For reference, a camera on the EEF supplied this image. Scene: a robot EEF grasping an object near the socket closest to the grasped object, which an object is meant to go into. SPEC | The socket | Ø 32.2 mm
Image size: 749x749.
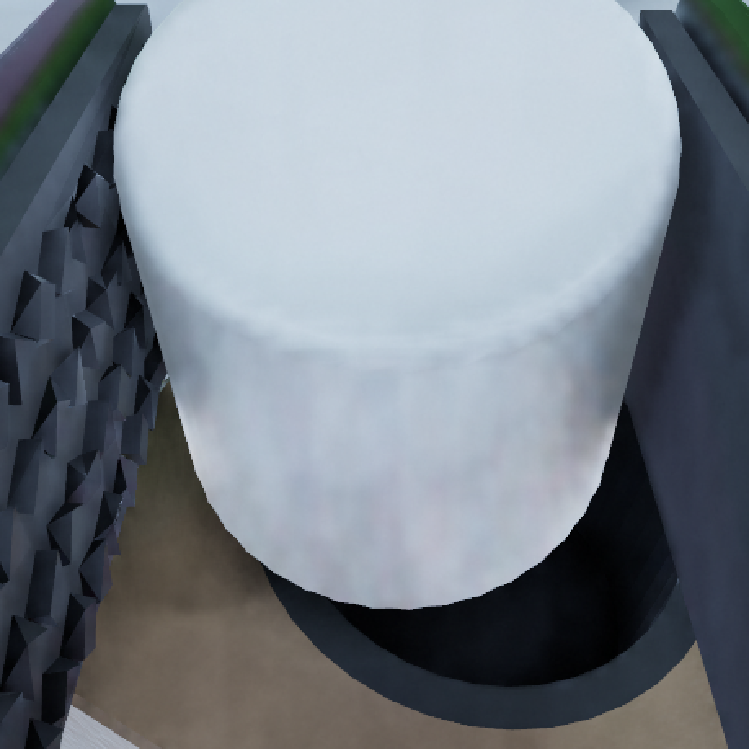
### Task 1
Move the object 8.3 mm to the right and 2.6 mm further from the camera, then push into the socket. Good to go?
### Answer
Not yet. Tilt the object's top 6° to the right and 9° further from the camera, pivoting on its leading end. Then make that move, and guide it straight in.
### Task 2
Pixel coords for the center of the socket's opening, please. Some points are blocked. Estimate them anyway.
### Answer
[486, 494]
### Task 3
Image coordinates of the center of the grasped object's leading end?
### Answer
[398, 412]
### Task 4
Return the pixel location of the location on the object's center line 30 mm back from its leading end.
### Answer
[395, 154]
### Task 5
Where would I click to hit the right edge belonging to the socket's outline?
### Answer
[683, 554]
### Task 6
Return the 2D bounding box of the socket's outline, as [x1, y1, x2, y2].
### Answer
[287, 336, 684, 686]
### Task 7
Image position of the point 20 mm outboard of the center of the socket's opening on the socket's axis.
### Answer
[539, 343]
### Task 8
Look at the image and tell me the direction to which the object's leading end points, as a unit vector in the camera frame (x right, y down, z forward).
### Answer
[0.04, 0.55, 0.84]
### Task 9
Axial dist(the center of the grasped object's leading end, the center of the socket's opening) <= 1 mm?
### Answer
No
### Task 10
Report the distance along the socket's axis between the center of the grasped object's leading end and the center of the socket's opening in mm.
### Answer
11.1 mm
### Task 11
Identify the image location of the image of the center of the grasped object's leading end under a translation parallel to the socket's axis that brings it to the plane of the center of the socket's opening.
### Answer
[380, 490]
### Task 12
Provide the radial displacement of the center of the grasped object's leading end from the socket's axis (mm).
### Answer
8.7 mm
